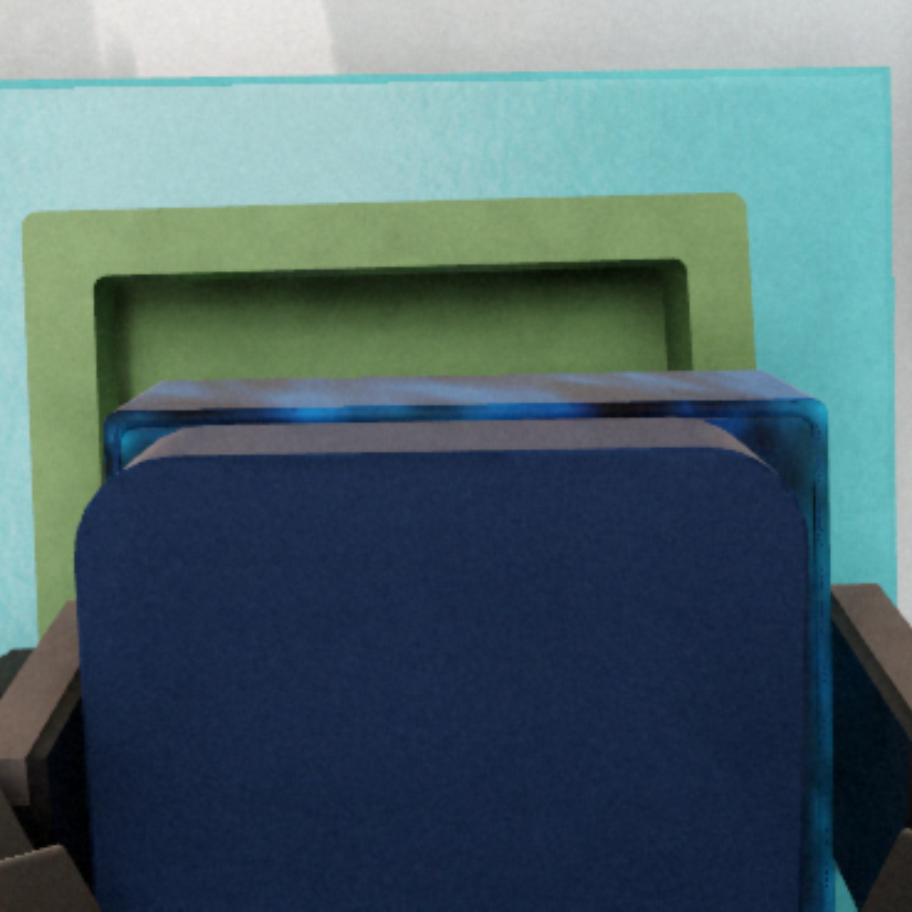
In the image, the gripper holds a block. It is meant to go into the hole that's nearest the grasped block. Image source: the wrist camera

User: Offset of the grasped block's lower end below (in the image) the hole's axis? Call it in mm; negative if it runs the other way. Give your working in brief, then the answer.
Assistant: Leading end at x=478, y=671, hole at x=414, y=560
Gap along the axis ≈ 14.1 mm
Pushed straight in, it lands at x=468, y=646
Its miss has a component of 86.5 px toward the bottom of the picture
Scale that way ≈ 8.49 px/mm
Offset = 86.5 / 8.49 = 10.2 mm
Final answer: 10.2
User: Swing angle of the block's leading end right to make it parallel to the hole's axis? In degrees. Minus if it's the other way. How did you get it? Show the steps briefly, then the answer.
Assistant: Leading end at x=478, y=671
30 mm back along its center line: x=484, y=777
If it were straight, that would be at x=505, y=741
The difference has a component of 21.4 px left
At about 11.31 px/mm, that's 21.4 / 11.31 = 1.9 mm
Its back end leans asin(1.9 / 30) = 4° that way, so its leading end points right
Final answer: -4
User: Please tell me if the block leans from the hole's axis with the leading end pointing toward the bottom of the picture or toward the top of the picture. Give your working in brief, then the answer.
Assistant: Leading end at x=478, y=671
30 mm back along its center line: x=484, y=777
If it were straight, that would be at x=505, y=741
The difference has a component of 36.4 px toward the bottom of the picture
At about 11.21 px/mm, that's 36.4 / 11.21 = 3.2 mm
Its back end leans asin(3.2 / 30) = 6° that way, so its leading end points toward the top of the picture
Final answer: Up
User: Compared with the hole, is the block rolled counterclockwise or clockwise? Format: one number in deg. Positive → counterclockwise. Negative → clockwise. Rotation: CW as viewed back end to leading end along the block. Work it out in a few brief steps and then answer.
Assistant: Across its leading end, its midline runs from x=167, y=674 to x=789, y=668
Matched to the hole, that would run from x=167, y=678 to x=789, y=664
So it's rolled about 1° clockwise
Final answer: -1
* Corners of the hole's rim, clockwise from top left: x=92, y=272, x=707, y=258, x=718, y=835, x=115, y=864
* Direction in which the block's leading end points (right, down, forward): [0.00, -0.16, 0.99]
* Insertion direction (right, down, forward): [-0.06, -0.05, 1.00]
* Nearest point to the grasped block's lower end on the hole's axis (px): x=418, y=578
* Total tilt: 7°
